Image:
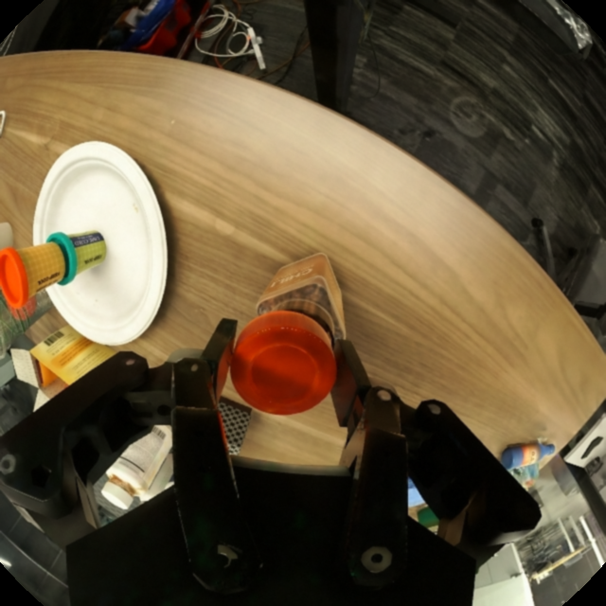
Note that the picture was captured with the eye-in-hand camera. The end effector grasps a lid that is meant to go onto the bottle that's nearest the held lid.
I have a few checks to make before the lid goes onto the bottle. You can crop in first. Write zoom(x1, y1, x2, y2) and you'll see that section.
zoom(220, 260, 370, 410)
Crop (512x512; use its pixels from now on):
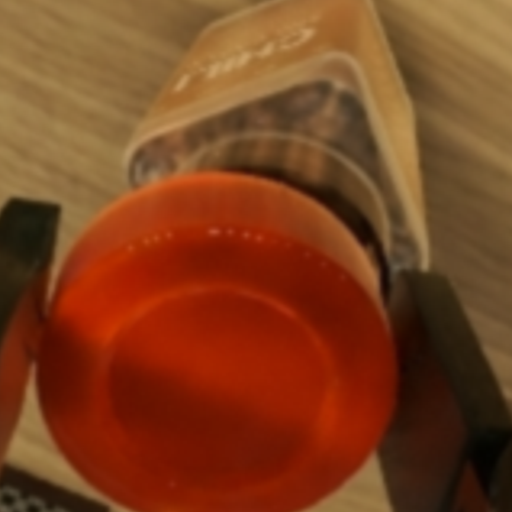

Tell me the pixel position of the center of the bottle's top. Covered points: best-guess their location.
[261, 285]

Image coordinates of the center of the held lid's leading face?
[216, 329]

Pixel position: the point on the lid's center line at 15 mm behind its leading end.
[216, 390]

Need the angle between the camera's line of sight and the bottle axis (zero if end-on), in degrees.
30 deg

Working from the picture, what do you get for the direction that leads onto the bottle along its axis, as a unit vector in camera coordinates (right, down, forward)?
[0.09, -0.36, 0.93]

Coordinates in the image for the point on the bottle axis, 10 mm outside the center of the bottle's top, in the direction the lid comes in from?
[253, 321]

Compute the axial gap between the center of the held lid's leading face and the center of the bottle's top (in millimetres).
12.6 mm

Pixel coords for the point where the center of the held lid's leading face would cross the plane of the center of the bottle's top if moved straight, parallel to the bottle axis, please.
[229, 283]

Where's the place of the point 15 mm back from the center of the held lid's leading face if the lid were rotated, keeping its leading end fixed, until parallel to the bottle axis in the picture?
[197, 395]

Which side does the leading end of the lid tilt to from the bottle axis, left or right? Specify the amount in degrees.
Left, 8 deg

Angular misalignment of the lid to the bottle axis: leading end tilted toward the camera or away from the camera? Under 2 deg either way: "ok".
Away

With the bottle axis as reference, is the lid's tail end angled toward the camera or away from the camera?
Toward
